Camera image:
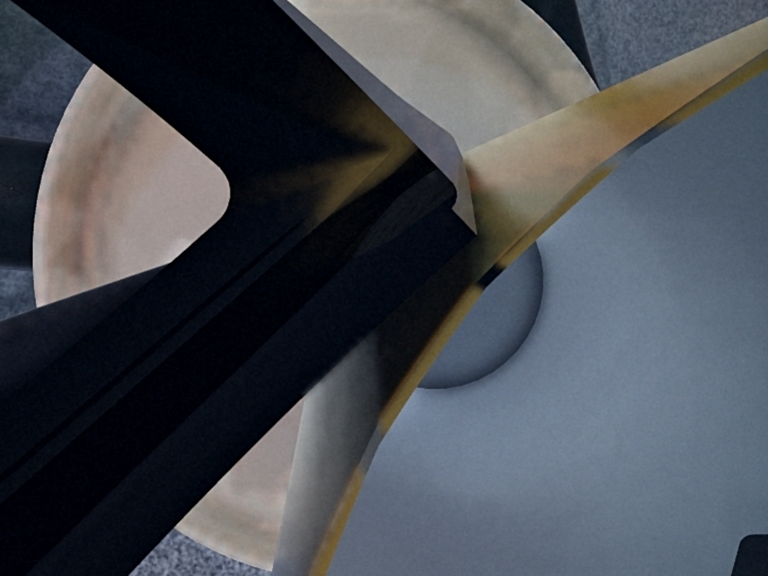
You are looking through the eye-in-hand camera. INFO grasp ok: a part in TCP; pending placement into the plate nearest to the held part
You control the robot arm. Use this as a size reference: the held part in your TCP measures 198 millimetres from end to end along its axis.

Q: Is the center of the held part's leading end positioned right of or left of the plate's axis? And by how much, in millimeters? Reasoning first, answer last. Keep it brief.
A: Leading end at [437, 284], plate at [364, 257]
Gap along the axis ≈ 14.2 mm
Pushed straight in, it lands at [426, 284]
Its miss has a component of 61.4 px right
Scale that way ≈ 3.06 px/mm
Offset = 61.4 / 3.06 = 20.1 mm
So: right, 20.1 mm
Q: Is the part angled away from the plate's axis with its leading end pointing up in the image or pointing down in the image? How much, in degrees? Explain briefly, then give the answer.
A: Leading end at [437, 284]
50 mm back along its center line: [470, 310]
If it were straight, that would be at [494, 282]
The difference has a component of 27.9 px down in the image
At about 4.42 px/mm, that's 27.9 / 4.42 = 6.3 mm
Its back end leans asin(6.3 / 50) = 7° that way, so its leading end points up in the image
So: up, 7 deg
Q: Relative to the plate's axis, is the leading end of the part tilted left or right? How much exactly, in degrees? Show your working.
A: Leading end at [437, 284]
50 mm back along its center line: [470, 310]
If it were straight, that would be at [494, 282]
The difference has a component of 23.8 px left
At about 4.23 px/mm, that's 23.8 / 4.23 = 5.6 mm
Its back end leans asin(5.6 / 50) = 6° that way, so its leading end points right
So: right, 6 deg
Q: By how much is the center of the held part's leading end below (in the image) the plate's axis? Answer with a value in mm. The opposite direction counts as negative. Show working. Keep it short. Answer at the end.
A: Leading end at [437, 284], plate at [364, 257]
Gap along the axis ≈ 14.2 mm
Pushed straight in, it lands at [426, 284]
Its miss has a component of 26.9 px down in the image
Scale that way ≈ 3.12 px/mm
Offset = 26.9 / 3.12 = 8.6 mm
So: +8.6
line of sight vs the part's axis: 11 deg
